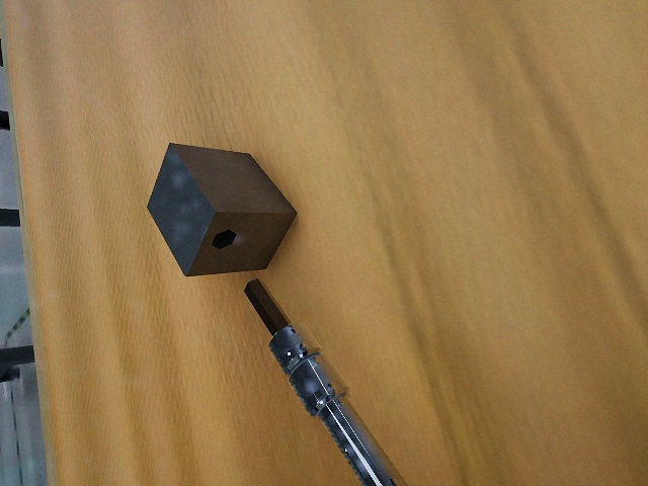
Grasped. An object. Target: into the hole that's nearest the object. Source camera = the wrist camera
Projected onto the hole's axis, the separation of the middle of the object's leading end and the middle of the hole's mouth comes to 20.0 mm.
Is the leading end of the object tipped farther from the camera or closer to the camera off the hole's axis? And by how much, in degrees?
Farther, 4.4°
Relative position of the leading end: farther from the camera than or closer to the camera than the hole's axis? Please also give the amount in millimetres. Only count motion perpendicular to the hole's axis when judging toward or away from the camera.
Farther, 2 mm
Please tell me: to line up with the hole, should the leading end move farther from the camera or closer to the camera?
Closer
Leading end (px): x=252, y=284
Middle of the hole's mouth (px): x=224, y=239
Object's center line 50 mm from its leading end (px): x=339, y=416
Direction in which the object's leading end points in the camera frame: [-0.54, -0.63, 0.56]
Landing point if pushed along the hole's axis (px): x=225, y=243
